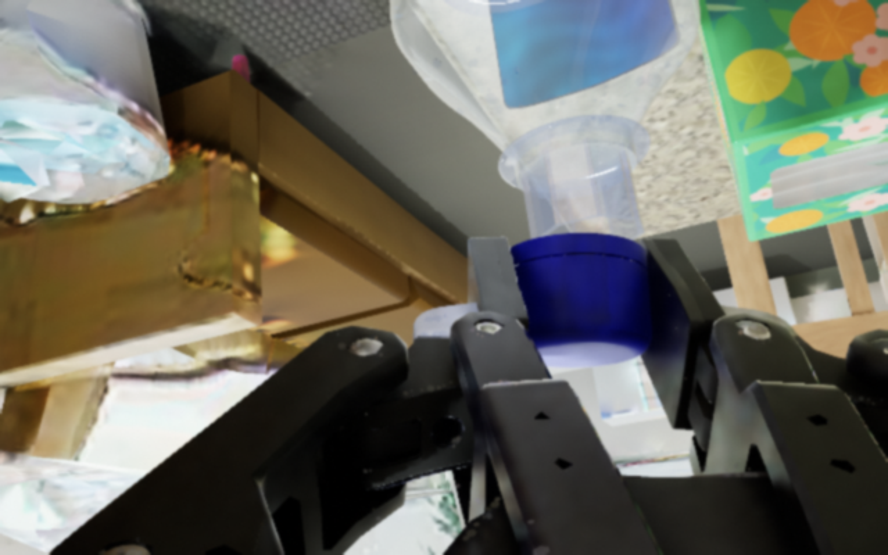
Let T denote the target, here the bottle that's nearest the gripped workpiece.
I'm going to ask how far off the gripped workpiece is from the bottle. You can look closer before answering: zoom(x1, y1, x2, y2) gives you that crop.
zoom(430, 90, 730, 390)
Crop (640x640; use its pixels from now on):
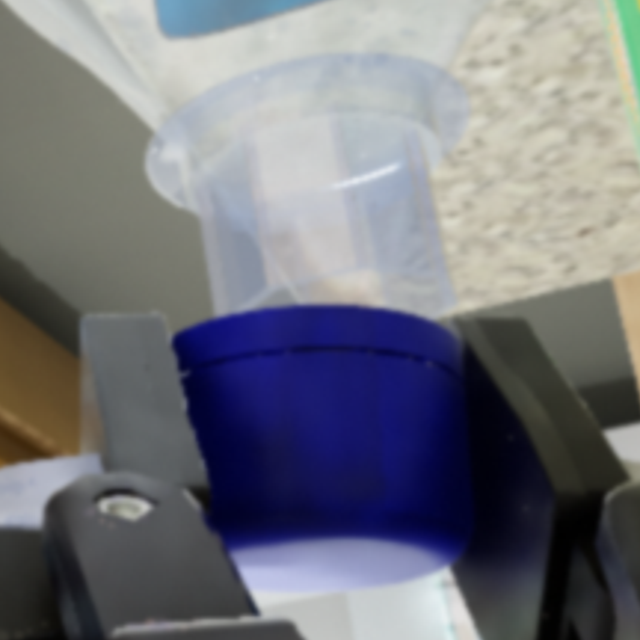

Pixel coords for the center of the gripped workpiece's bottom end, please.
[304, 357]

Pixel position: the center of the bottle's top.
[337, 315]

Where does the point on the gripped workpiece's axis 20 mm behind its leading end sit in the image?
[313, 562]

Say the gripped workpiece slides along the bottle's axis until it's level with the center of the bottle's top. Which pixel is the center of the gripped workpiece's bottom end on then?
[297, 313]

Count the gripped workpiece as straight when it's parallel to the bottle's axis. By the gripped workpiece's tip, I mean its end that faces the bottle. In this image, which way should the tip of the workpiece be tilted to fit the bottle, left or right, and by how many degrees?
Left, 7 degrees

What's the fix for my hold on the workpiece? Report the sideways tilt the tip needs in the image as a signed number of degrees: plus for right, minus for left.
-7°

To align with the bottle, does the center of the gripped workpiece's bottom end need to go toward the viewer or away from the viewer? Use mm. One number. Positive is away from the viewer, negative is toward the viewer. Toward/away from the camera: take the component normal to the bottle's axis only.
2.5

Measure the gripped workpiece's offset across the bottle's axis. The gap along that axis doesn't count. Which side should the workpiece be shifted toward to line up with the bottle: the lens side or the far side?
the far side
